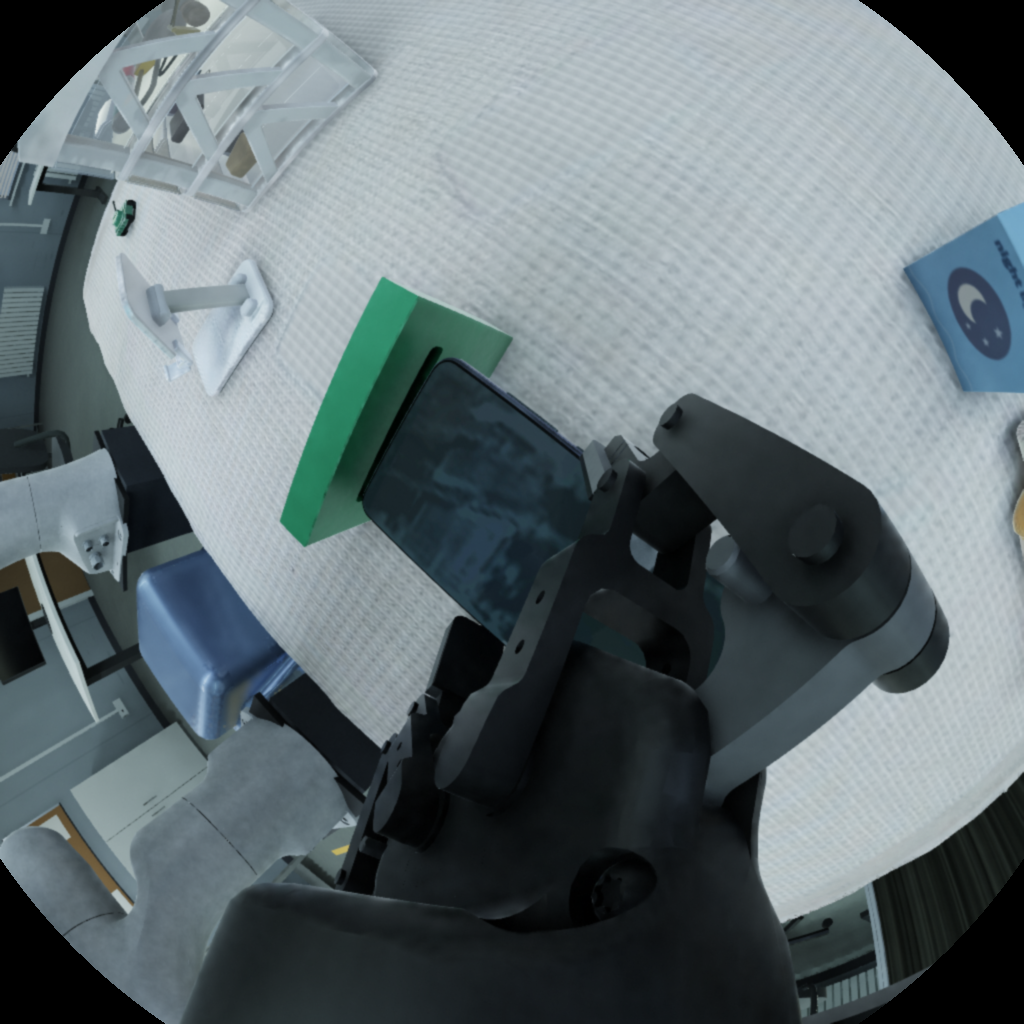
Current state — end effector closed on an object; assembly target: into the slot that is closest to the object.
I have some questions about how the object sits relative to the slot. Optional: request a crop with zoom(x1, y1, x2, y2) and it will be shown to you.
zoom(270, 250, 600, 580)
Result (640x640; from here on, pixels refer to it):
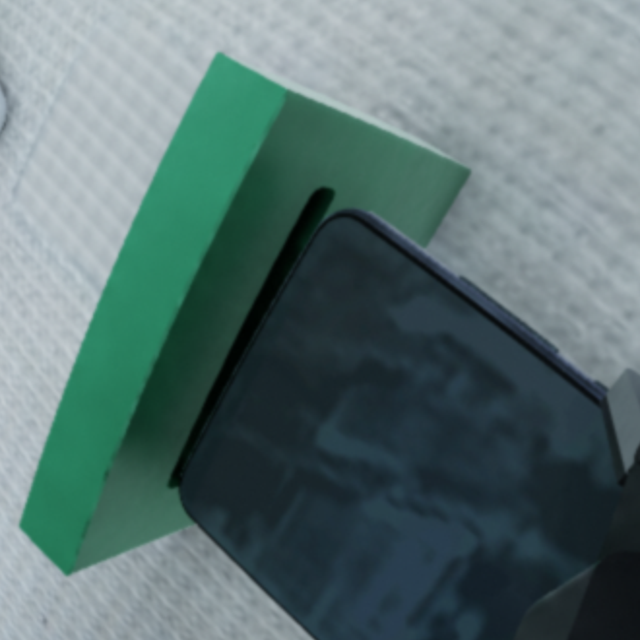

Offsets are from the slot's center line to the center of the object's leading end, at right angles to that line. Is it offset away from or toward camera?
Toward

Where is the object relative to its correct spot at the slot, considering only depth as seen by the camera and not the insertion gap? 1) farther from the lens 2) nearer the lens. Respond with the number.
2

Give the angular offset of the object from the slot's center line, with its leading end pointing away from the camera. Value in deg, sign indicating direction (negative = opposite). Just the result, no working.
+2

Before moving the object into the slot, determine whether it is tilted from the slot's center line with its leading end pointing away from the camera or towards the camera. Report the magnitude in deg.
away, 2°

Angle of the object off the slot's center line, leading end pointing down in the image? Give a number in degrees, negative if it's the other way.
-3

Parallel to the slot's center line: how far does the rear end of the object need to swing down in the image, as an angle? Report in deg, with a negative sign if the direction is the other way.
-3

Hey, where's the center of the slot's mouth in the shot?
[243, 346]

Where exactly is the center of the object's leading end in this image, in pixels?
[249, 353]

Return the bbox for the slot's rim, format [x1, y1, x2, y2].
[163, 185, 338, 491]

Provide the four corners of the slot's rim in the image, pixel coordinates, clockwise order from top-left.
[316, 185], [338, 190], [187, 483], [163, 491]

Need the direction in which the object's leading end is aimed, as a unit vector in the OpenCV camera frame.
[-0.75, -0.64, 0.18]

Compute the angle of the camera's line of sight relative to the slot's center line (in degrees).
63°

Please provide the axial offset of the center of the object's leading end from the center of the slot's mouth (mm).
6 mm

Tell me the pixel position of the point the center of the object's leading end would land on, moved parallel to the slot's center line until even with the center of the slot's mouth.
[230, 338]

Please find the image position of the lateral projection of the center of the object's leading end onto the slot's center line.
[261, 361]
